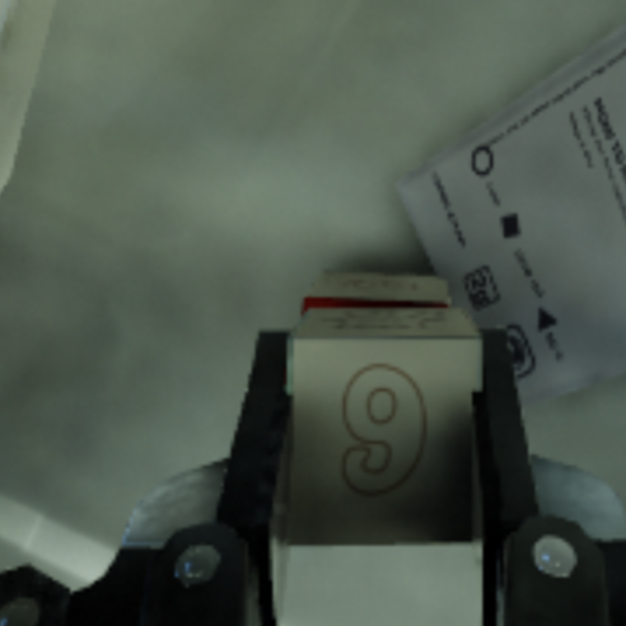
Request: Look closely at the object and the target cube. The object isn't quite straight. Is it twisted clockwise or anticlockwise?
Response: anticlockwise

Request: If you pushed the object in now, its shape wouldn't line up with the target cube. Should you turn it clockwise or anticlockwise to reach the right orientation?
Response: Turn it clockwise.

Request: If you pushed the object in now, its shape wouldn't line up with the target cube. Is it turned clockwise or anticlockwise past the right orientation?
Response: It's turned anticlockwise past it.

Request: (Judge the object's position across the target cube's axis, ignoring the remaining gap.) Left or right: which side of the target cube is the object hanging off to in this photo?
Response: right

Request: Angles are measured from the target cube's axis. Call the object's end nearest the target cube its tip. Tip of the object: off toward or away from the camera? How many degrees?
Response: Away, 4°
